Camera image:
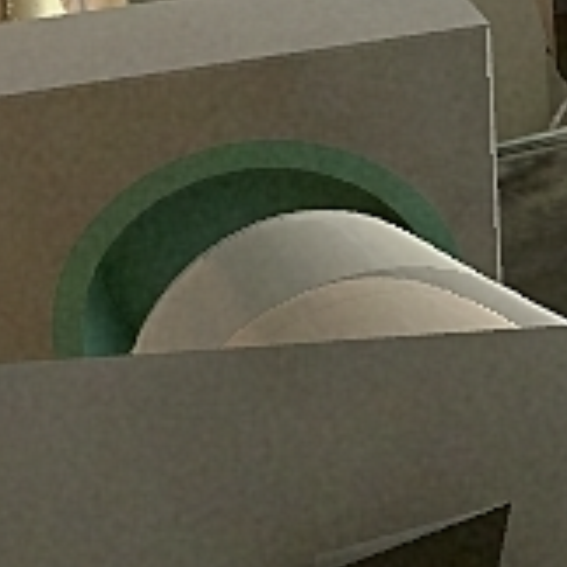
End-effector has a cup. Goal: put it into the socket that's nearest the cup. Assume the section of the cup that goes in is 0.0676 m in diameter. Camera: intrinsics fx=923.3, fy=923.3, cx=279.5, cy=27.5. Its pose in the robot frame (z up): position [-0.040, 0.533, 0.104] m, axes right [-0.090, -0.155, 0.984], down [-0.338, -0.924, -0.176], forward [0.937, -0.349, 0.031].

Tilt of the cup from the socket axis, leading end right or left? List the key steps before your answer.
Leading end at (298, 371)
10 mm back along its center line: (318, 406)
If it were straight, that would be at (305, 414)
The difference has a component of 14.1 px right
At about 6.31 px/mm, that's 14.1 / 6.31 = 2.2 mm
Its rear end leans asin(2.2 / 10) = 13° that way, so its leading end points left
So: left
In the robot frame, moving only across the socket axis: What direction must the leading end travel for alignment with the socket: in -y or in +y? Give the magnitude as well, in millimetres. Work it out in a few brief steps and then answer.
Move right ≈ -5.1 mm, along [0.00, -0.05, 1.00]
Move away from the camera ≈ 6.9 mm, along [0.00, -1.00, -0.05]
y: -5.1 × -0.05 + 6.9 × -1.0 = -6.6 mm
So: -y, 6.6 mm
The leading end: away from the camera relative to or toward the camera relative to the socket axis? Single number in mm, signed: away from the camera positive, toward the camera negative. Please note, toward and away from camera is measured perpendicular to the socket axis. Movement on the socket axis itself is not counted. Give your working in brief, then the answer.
Leading end at (298, 371), socket at (264, 327)
Gap along the axis ≈ 21.5 mm
Pushed straight in, it lands at (286, 293)
Its miss has a component of 29.9 px toward the camera
Scale that way ≈ 4.35 px/mm
Offset = 29.9 / 4.35 = 6.9 mm
So: -6.9
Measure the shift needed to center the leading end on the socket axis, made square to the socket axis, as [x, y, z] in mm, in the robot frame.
[0.0, -6.6, -5.4]
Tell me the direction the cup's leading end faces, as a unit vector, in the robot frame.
[0.97, -0.09, -0.23]
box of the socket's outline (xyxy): [81, 167, 440, 467]
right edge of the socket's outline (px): (440, 300)
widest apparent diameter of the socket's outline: 360 px
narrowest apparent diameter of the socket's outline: 297 px
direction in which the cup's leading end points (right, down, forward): [-0.30, -0.21, 0.93]
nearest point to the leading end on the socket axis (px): (273, 408)
